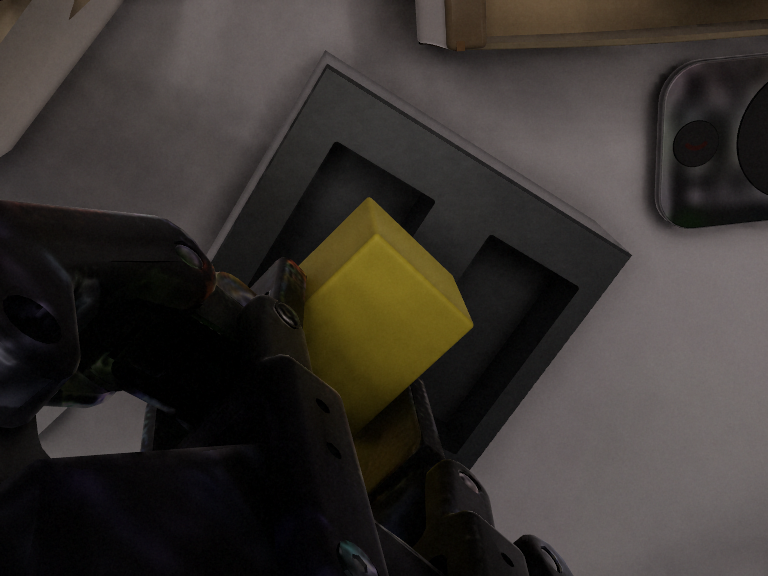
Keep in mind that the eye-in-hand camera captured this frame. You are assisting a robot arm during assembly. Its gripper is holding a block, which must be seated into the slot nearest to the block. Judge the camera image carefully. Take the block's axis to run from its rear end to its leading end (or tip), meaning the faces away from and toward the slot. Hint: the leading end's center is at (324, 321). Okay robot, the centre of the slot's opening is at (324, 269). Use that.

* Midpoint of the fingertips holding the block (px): (320, 350)
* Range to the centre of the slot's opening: 21.0 cm
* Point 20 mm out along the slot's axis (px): (326, 299)
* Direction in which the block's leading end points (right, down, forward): [-0.07, -0.36, 0.93]
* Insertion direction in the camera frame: [-0.08, -0.37, 0.93]
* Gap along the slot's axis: 20.5 mm
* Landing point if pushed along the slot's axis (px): (323, 289)
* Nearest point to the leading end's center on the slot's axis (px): (326, 299)
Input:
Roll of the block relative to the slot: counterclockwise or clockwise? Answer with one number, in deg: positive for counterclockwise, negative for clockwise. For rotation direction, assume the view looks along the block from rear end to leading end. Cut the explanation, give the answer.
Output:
-13
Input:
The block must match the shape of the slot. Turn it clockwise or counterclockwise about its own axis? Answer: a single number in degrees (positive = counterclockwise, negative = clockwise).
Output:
13
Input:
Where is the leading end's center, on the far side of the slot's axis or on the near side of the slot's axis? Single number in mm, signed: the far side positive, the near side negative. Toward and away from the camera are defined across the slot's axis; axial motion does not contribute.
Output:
5.5
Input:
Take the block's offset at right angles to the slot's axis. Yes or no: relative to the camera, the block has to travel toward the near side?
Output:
Yes
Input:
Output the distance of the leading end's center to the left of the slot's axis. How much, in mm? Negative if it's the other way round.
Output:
0.7
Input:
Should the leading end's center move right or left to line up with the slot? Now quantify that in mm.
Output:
0.7 mm right
